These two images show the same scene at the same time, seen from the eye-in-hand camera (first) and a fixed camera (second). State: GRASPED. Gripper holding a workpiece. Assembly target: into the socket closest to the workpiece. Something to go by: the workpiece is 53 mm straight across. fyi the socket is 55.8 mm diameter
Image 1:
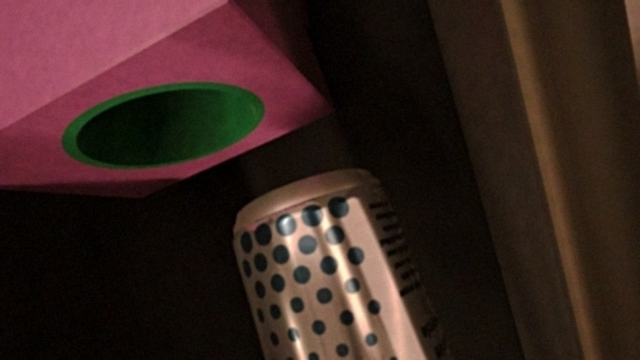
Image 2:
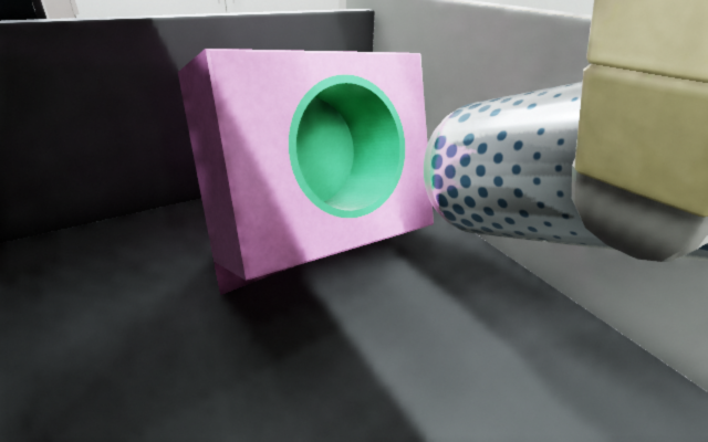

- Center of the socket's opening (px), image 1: [174, 133]
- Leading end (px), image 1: [303, 194]
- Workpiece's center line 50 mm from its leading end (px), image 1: [355, 346]
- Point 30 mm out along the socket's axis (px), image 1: [197, 217]
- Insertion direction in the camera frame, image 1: [-0.32, -0.93, 0.19]
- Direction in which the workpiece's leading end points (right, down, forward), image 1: [-0.32, -0.92, 0.21]
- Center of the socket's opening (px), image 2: [352, 148]
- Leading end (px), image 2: [460, 169]
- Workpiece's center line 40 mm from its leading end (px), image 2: [550, 166]
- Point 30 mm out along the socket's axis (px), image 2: [396, 144]
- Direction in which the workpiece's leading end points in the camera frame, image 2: [-0.58, -0.07, 0.81]
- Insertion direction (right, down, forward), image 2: [-0.57, -0.10, 0.81]
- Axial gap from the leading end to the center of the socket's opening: 33.1 mm
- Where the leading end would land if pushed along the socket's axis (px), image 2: [407, 169]
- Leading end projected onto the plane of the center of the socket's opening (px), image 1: [273, 106]
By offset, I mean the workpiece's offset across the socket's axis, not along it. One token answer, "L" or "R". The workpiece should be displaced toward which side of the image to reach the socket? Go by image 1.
L
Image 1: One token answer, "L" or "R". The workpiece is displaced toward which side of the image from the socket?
R
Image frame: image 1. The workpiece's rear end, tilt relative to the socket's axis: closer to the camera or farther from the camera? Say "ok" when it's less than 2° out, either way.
ok
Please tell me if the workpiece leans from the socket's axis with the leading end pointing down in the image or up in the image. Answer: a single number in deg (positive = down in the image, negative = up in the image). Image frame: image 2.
1
